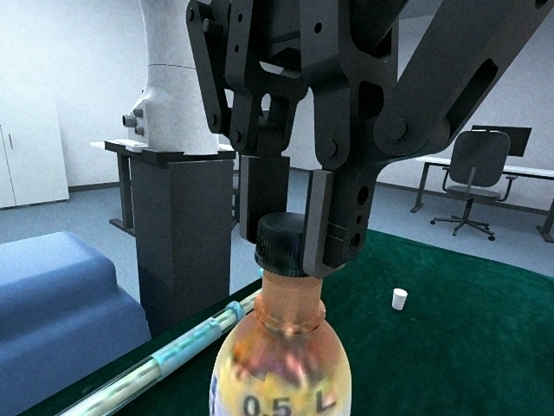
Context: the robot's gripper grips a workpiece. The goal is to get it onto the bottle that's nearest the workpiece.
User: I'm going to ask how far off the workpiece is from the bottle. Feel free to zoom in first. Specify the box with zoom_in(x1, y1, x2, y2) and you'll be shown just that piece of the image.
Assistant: zoom_in(220, 200, 350, 330)
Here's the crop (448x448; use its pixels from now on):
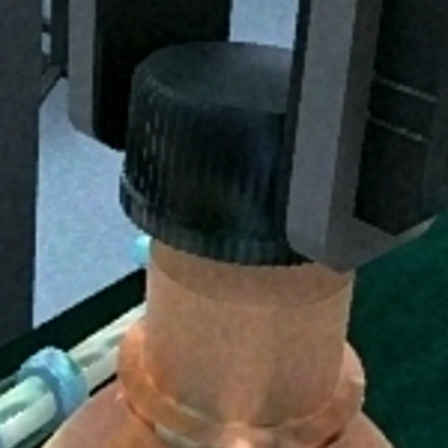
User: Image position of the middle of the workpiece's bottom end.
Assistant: (241, 205)
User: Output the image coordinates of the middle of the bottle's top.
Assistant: (251, 248)
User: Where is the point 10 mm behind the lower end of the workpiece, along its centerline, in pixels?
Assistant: (250, 128)
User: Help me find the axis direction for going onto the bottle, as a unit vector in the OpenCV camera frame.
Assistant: [-0.08, 0.96, 0.28]
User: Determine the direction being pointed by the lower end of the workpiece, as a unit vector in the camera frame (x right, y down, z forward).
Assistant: [-0.10, 0.96, 0.25]
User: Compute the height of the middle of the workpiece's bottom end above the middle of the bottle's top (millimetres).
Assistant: 3.6
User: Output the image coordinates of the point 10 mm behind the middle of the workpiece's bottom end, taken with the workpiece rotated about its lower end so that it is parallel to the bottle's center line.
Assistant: (248, 129)
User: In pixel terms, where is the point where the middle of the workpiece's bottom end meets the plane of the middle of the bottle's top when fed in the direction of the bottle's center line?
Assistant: (238, 231)
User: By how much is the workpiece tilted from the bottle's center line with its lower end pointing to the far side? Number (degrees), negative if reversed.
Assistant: -1.8
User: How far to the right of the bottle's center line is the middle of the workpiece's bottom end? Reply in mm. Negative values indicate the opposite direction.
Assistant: -1.8
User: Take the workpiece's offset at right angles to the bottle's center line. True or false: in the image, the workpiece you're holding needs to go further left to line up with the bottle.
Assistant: False
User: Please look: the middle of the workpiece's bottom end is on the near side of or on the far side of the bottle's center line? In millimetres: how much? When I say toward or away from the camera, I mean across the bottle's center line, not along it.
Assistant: 3.8 mm to the far side
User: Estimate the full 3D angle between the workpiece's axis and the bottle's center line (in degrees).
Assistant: 2.2
